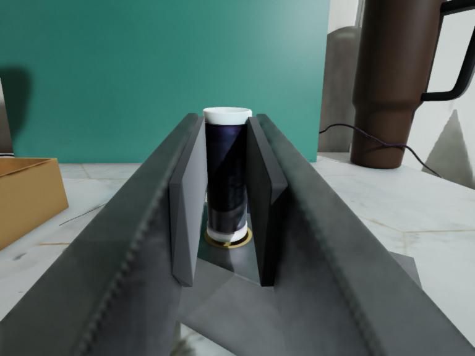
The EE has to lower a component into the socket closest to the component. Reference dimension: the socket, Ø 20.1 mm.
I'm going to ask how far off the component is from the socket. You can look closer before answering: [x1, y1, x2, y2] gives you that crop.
[100, 90, 300, 290]
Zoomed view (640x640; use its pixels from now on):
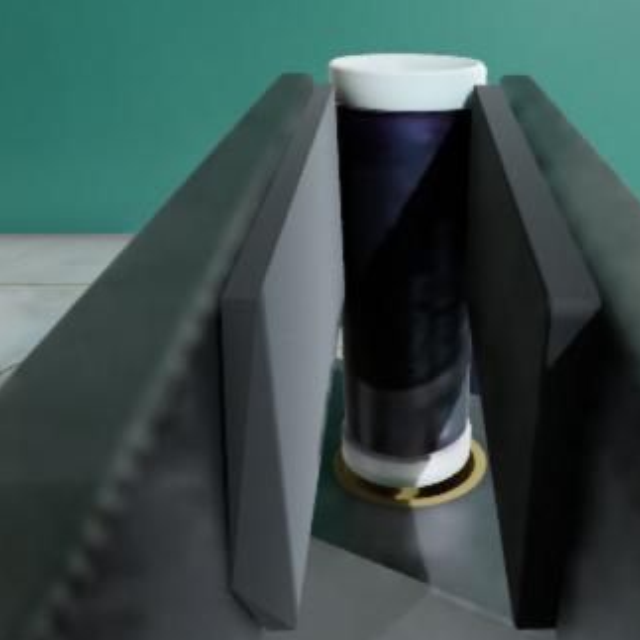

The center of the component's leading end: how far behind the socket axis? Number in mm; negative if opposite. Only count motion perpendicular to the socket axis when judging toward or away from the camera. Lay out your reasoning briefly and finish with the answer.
Bottom at (406, 449), socket at (409, 459)
Gap along the axis ≈ 2.0 mm
Pushed straight in, it lands at (406, 460)
Its miss has a component of 0.6 px toward the viewer
Scale that way ≈ 3.6 px/mm
Offset = 0.6 / 3.6 = 0.2 mm
So: -0.2

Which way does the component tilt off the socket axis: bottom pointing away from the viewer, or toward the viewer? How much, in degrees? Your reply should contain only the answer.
away, 4 degrees

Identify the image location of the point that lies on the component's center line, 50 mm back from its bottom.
(407, 120)

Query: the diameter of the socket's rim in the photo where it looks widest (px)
131 px

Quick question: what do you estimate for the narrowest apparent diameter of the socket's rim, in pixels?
72 px

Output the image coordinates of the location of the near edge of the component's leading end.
(406, 490)

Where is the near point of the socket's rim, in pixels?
(409, 499)

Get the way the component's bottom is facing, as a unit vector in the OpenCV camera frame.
[-0.02, 0.92, 0.39]

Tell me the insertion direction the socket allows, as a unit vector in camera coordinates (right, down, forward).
[-0.02, 0.95, 0.32]

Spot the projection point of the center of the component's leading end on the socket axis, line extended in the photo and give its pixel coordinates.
(409, 448)
